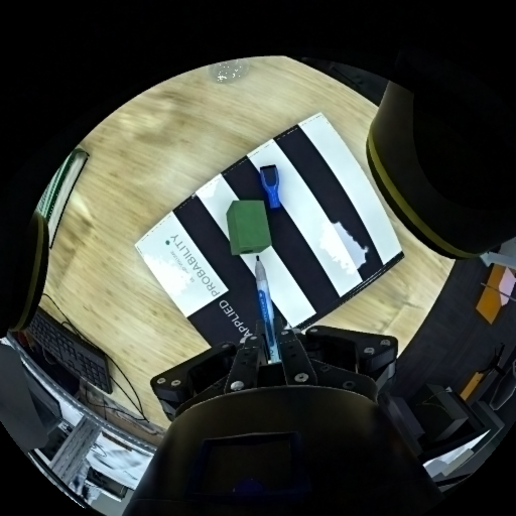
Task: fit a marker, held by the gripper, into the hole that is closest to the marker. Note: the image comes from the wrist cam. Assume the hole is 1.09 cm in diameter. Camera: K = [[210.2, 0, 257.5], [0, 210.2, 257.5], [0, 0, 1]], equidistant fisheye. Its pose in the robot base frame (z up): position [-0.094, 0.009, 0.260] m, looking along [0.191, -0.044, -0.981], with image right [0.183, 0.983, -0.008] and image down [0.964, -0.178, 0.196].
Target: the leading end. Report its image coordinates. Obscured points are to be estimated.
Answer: [257, 255]
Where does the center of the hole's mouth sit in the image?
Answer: [247, 251]
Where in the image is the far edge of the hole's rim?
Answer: [247, 252]
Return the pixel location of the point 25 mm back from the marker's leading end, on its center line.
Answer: [262, 284]
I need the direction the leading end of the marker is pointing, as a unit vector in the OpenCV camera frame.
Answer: [-0.18, -0.97, 0.16]
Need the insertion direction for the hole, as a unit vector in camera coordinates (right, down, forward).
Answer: [-0.17, -0.97, 0.17]
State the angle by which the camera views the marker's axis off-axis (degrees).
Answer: 80.0
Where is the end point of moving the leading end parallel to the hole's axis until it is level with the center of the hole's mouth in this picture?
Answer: [256, 249]
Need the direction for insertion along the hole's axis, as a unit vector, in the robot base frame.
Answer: [-0.93, 0.00, -0.36]
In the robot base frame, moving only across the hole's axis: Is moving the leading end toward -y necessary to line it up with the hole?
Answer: yes
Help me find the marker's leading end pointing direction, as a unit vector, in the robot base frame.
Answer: [-0.94, -0.01, -0.35]
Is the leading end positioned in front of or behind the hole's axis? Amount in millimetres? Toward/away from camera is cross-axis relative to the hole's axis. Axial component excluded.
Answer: Can't tell exactly from this view: probably between 13 mm in front and 4 mm behind. I'd look again from closer, or from another side.
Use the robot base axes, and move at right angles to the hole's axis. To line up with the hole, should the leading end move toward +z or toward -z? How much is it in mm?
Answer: Hard to tell from this view: somewhere between 10 mm -z and 7 mm +z. I'd look again from closer, or from another side.
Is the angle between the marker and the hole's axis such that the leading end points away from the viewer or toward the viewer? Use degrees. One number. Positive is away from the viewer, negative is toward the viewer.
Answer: -0.8
